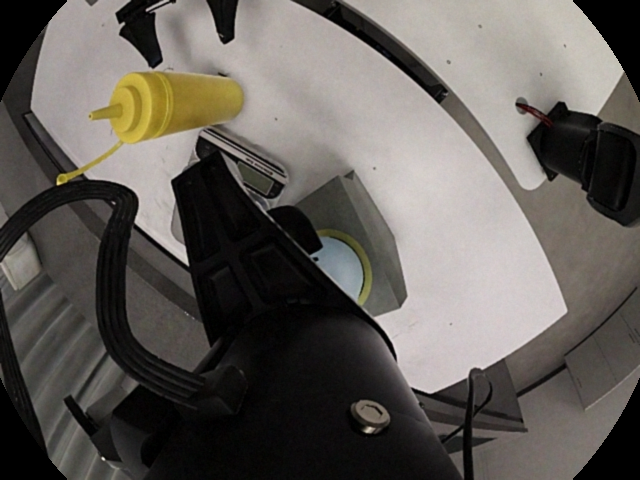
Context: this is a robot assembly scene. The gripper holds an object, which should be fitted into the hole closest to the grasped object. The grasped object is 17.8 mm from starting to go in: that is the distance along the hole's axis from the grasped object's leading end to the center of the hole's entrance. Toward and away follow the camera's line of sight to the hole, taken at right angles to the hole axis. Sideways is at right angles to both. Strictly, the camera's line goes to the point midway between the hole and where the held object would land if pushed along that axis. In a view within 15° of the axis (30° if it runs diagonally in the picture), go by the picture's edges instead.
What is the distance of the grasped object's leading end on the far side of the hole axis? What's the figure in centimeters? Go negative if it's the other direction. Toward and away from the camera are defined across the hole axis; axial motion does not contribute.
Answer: -0.36
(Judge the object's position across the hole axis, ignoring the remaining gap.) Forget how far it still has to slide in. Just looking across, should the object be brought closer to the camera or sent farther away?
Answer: farther away
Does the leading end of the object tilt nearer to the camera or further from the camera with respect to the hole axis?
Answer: further
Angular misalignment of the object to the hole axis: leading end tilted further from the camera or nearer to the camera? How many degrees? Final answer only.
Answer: further, 18.8°
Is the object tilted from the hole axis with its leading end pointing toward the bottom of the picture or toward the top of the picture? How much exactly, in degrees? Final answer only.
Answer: up, 12.1°
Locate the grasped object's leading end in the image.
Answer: (321, 276)
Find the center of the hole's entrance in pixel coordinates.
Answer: (328, 274)
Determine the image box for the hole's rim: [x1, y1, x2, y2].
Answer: [297, 236, 364, 310]
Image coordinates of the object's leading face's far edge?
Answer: (288, 293)
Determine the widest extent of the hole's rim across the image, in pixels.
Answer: 76 px
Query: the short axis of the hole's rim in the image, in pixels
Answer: 66 px
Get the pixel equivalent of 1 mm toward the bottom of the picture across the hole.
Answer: 1.0
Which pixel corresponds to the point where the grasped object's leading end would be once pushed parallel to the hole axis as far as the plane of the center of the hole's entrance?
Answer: (331, 273)
